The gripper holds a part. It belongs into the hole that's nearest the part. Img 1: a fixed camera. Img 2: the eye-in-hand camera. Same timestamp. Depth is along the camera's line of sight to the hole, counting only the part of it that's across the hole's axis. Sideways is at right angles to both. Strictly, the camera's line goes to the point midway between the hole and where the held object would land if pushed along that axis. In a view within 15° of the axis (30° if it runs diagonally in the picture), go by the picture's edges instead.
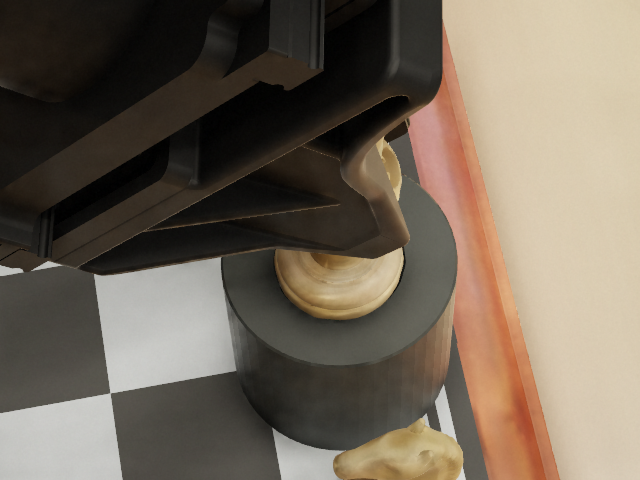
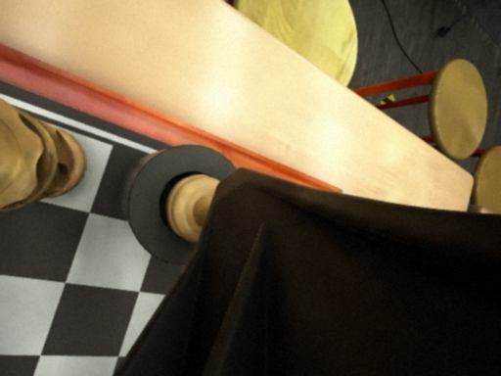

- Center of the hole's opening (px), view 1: x=339, y=258
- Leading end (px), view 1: x=338, y=262
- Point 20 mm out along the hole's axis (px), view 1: x=337, y=218
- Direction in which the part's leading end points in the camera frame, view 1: [0.00, 0.39, 0.92]
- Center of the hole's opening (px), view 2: x=193, y=205
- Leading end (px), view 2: x=197, y=207
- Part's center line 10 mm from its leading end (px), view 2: x=206, y=210
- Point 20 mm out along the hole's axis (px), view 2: x=208, y=211
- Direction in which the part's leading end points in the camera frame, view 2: [-0.54, -0.08, 0.84]
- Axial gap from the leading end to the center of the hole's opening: 2 mm
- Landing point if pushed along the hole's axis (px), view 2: x=196, y=207
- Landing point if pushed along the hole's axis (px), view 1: x=338, y=264
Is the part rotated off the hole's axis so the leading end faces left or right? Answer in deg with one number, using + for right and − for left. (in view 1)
-1
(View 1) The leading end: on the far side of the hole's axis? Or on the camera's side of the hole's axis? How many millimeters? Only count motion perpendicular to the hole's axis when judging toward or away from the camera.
2 mm to the camera's side
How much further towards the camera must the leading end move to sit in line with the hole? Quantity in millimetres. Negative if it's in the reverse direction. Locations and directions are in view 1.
-2
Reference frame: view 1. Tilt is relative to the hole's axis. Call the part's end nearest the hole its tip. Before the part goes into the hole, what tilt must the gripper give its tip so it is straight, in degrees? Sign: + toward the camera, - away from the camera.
+5°
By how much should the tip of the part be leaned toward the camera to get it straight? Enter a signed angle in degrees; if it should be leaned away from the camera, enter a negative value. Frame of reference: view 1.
5°
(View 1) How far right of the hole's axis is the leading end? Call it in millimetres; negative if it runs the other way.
0
